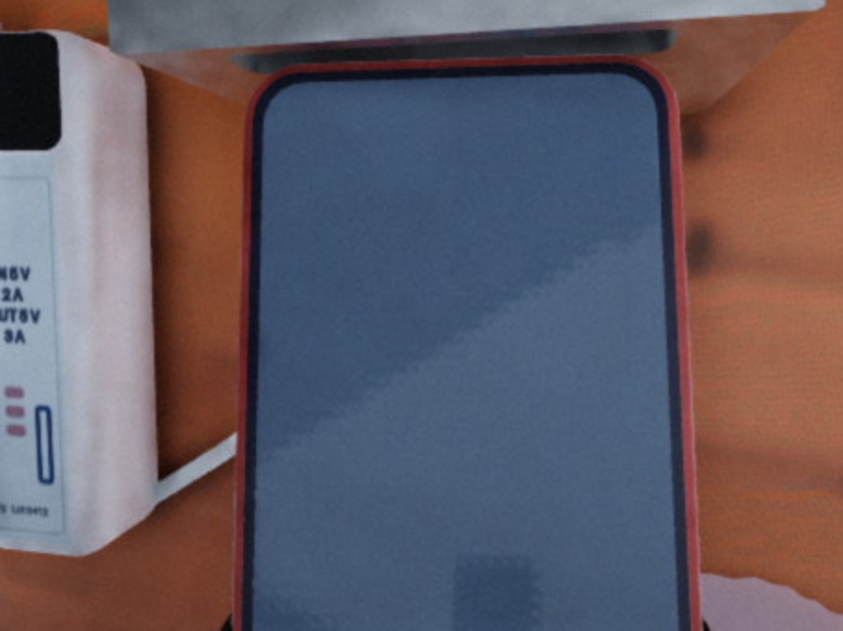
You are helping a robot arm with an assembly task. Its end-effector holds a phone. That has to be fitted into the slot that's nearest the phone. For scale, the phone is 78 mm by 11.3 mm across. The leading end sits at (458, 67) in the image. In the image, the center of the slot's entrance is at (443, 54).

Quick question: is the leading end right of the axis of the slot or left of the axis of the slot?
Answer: Right
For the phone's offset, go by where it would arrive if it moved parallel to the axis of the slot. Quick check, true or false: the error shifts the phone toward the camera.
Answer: False
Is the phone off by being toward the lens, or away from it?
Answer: Away from the lens, 5 mm.
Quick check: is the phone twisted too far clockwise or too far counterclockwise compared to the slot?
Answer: clockwise
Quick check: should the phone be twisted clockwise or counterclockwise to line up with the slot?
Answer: counterclockwise
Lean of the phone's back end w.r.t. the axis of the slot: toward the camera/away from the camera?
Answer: Toward
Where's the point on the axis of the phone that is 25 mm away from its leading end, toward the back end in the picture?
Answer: (460, 199)
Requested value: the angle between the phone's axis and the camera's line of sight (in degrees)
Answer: 65
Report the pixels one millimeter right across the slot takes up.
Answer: 5.6
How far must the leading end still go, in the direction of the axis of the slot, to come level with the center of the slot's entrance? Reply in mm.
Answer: 1 mm
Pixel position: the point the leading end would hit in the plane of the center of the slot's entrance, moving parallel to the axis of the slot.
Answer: (458, 61)
